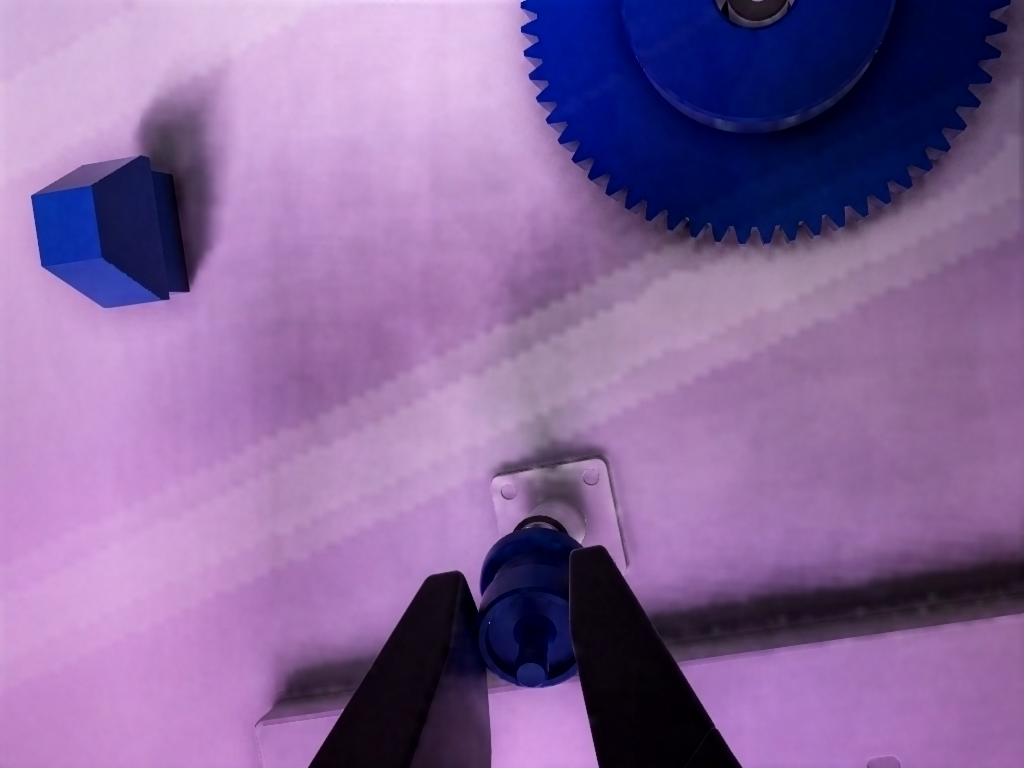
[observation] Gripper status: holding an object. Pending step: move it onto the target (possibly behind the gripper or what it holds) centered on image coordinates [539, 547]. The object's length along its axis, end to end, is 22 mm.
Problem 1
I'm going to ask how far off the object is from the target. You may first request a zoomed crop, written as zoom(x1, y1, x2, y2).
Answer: zoom(380, 470, 660, 750)
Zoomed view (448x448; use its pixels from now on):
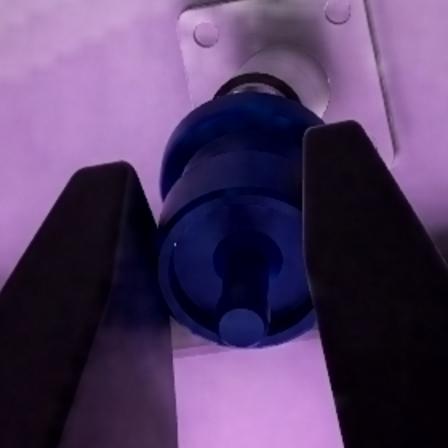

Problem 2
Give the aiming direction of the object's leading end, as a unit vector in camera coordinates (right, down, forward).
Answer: [0.06, -0.34, 0.94]

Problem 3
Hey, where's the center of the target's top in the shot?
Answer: [255, 123]

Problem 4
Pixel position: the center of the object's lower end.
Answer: [253, 170]

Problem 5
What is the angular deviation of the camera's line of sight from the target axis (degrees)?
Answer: 16

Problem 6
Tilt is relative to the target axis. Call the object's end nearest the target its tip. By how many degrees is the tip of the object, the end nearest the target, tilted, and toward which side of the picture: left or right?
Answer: 8° to the left

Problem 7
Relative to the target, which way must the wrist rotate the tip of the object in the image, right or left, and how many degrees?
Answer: Right, 8 degrees

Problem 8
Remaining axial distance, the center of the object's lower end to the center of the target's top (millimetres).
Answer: 8 mm

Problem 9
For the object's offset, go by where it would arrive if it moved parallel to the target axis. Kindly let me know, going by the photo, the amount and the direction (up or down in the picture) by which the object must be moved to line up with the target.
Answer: Up, 2 mm

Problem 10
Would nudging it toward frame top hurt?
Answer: No

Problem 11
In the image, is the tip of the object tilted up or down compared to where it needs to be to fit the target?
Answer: up

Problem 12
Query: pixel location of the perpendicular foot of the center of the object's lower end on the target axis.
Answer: [237, 145]

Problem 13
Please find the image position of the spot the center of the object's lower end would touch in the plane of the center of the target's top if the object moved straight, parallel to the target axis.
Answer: [270, 147]
